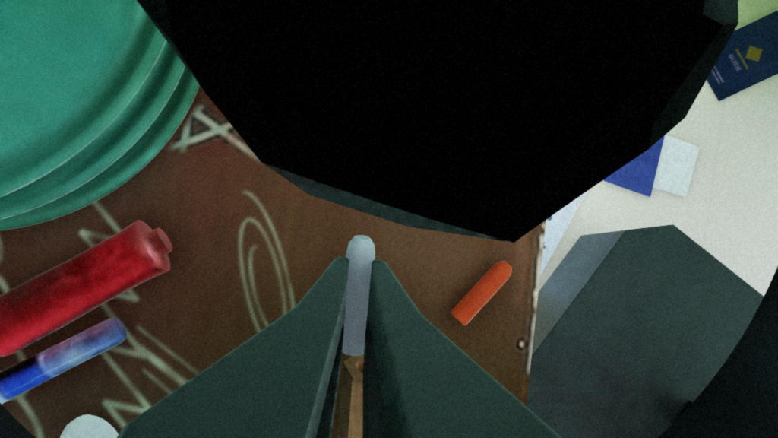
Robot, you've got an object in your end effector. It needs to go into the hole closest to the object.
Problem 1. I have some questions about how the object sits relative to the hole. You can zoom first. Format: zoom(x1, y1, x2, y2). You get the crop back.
zoom(190, 168, 460, 438)
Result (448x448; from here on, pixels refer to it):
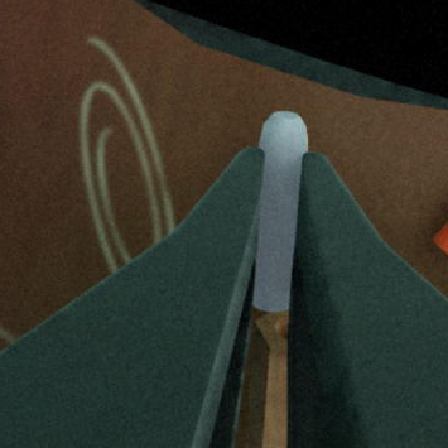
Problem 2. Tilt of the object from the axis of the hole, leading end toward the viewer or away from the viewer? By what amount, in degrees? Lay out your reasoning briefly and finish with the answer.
If it were straight, the object would be seen about 56° from end-on
It's seen about 63° from end-on
Its tail end leans 63 - 56 = 7° away from the viewer, so its leading end points toward the viewer
Final answer: Toward, 7°
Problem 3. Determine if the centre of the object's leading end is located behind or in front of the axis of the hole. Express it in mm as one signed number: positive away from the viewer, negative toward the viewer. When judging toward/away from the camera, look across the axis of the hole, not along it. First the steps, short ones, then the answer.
Leading end at (271, 302), hole at (299, 328)
Gap along the axis ≈ 8.3 mm
Pushed straight in, it lands at (267, 350)
Its miss has a component of 25.1 px toward the viewer
Scale that way ≈ 4.09 px/mm
Offset = 25.1 / 4.09 = 6.1 mm
Final answer: -6.1
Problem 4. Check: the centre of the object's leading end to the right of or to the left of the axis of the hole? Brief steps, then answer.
Leading end at (271, 302), hole at (299, 328)
Gap along the axis ≈ 8.3 mm
Pushed straight in, it lands at (267, 350)
Its miss has a component of 30.0 px to the left
Scale that way ≈ 6.7 px/mm
Offset = 30.0 / 6.7 = 4.5 mm
Final answer: Left
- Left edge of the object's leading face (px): (248, 301)
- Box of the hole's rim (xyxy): [275, 313, 324, 343]
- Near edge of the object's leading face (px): (270, 313)
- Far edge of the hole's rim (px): (300, 313)
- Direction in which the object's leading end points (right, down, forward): [-0.08, 0.97, 0.24]
